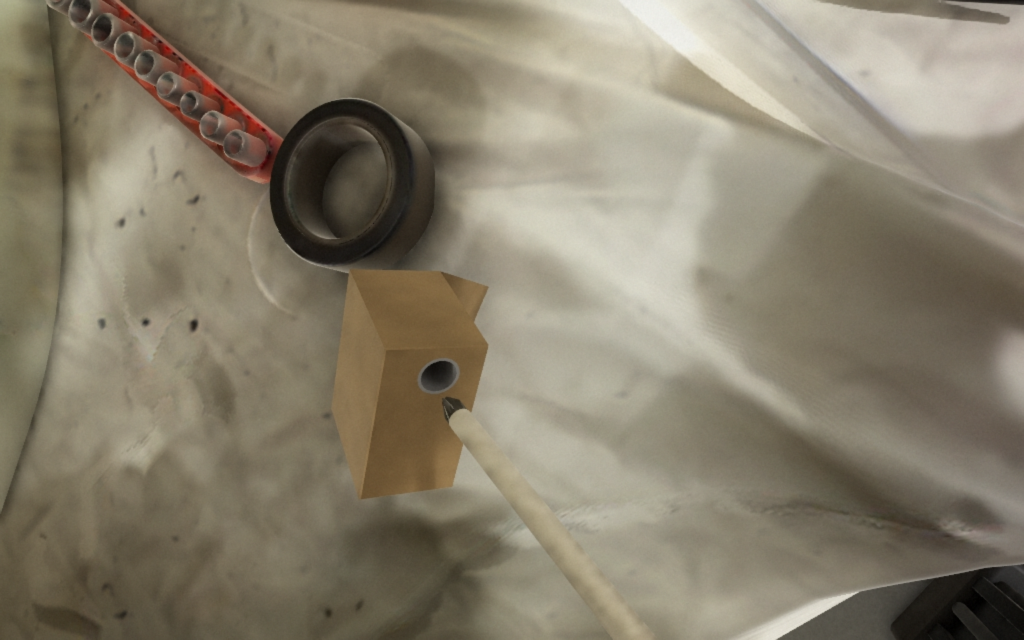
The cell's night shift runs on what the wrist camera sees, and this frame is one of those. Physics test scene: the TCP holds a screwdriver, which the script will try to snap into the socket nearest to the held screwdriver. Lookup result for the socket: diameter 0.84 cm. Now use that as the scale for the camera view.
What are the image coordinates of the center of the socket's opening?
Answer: (438, 376)
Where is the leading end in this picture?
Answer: (444, 399)
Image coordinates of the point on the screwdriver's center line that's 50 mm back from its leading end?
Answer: (589, 582)
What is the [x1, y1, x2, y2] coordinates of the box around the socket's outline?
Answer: [420, 360, 456, 391]
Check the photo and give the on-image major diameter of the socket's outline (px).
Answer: 38 px
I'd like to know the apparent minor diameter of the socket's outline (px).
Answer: 28 px
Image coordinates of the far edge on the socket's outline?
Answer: (445, 388)
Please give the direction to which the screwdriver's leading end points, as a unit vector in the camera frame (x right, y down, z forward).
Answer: [-0.51, -0.46, 0.73]
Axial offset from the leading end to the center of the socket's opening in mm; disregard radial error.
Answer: 13 mm
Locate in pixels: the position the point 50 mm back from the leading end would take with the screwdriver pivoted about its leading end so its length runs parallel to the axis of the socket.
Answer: (552, 610)
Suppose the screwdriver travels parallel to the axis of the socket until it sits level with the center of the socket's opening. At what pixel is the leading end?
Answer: (425, 362)
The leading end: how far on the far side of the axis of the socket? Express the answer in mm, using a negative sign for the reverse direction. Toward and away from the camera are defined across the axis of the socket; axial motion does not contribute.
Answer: -5
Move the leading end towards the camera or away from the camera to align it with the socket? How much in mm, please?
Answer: away, 5 mm
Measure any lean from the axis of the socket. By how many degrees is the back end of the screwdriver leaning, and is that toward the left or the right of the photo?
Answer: 7.7°, toward the right.
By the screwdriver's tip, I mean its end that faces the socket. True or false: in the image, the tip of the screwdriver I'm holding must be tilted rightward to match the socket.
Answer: True
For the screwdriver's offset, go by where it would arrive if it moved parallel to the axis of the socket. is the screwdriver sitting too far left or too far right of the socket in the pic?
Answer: too far left
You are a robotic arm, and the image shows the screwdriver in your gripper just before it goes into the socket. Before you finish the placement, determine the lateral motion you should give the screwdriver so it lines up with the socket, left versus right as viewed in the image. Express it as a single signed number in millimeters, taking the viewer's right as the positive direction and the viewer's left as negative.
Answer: +1 mm
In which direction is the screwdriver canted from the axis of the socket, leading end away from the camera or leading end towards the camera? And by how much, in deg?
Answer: away, 0.4°
